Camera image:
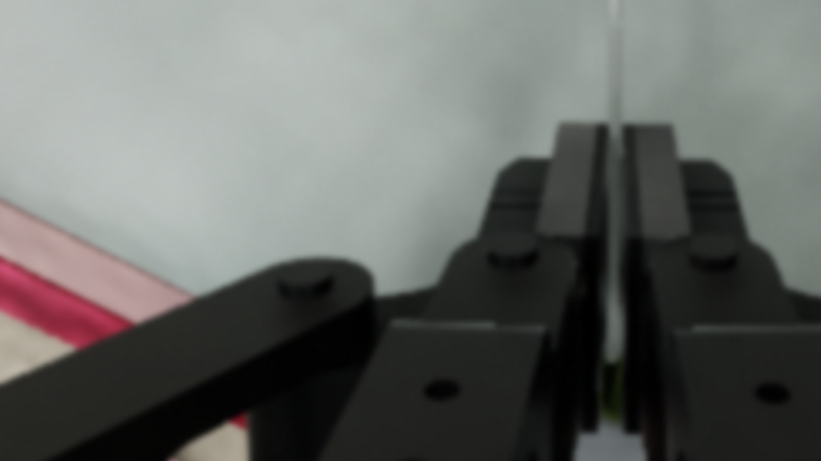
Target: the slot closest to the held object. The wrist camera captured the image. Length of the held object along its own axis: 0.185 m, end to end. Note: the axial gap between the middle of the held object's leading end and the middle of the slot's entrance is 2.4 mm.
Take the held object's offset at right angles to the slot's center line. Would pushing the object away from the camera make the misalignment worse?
Yes
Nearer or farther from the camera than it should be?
farther
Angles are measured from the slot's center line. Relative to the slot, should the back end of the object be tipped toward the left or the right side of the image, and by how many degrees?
Toward the right side, 14.4 degrees
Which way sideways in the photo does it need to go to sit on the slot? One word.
right
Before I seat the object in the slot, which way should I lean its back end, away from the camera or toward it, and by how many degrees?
Away from the camera, by 3.6 degrees.
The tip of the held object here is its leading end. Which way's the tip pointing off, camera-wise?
Away from the camera.
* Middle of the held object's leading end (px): (612, 358)
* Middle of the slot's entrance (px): (610, 384)
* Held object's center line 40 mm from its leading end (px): (612, 73)
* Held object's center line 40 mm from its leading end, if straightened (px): (690, 81)
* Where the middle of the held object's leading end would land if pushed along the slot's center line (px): (607, 374)
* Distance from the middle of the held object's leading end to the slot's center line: 2.5 mm
